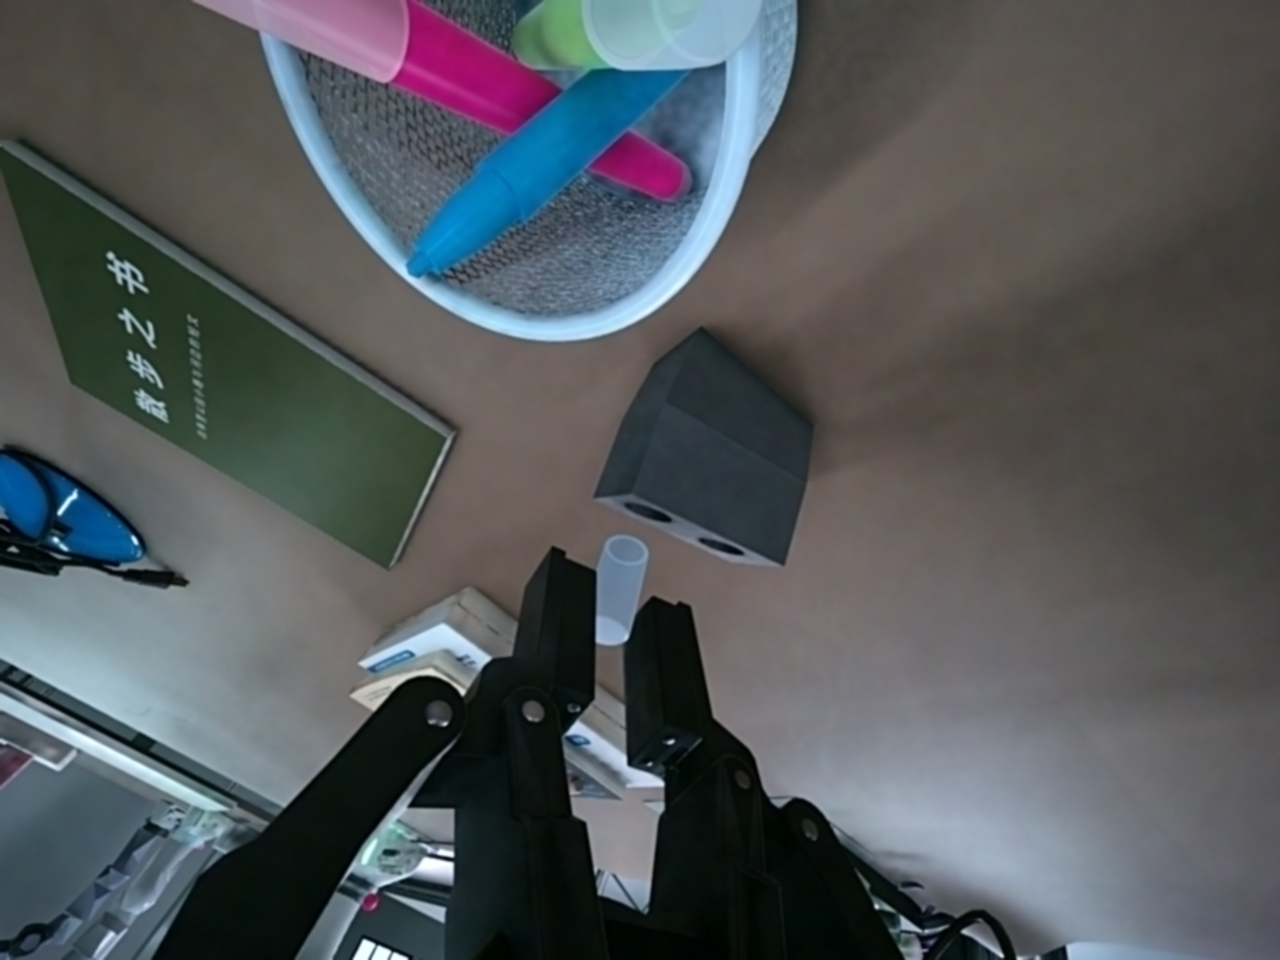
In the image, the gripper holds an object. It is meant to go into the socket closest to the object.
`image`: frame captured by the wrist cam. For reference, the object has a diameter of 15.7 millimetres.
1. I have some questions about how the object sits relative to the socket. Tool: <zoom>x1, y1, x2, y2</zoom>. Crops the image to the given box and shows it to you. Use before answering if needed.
<zoom>520, 480, 720, 680</zoom>
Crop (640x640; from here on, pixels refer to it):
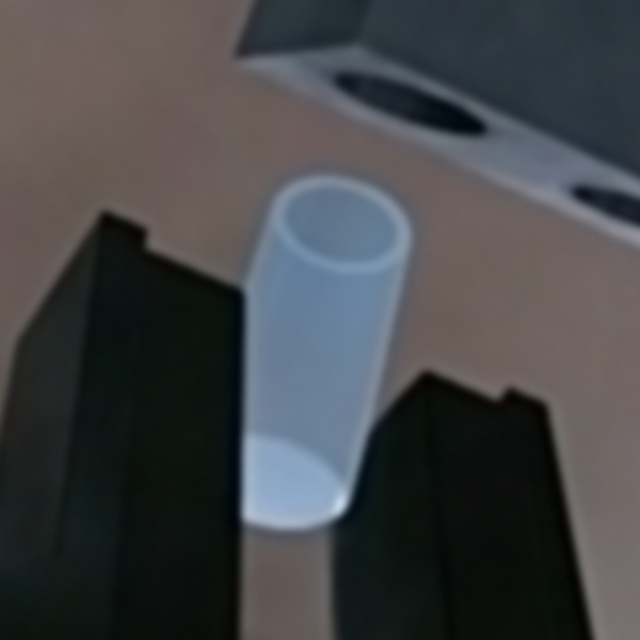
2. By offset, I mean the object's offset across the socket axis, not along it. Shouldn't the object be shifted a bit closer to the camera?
Yes
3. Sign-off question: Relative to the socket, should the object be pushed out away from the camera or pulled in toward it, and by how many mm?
In toward the camera, 7 mm
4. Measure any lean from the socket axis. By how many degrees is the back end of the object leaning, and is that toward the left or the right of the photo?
3.2°, toward the right.
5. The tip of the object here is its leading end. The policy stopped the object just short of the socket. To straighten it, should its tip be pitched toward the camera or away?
Its tip should be pitched toward the camera.
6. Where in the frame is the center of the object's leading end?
[340, 225]
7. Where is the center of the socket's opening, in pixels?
[410, 105]
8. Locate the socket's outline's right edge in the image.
[487, 132]
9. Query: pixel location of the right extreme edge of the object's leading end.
[409, 246]
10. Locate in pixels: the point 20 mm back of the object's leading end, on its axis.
[298, 377]
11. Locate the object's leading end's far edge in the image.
[328, 268]
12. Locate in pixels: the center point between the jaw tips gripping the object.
[287, 390]
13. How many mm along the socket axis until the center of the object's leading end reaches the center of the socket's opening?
14 mm
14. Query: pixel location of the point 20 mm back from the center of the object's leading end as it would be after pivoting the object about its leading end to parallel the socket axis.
[277, 406]
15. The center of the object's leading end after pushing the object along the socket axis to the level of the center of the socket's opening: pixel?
[382, 108]
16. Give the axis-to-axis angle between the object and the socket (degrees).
32.3
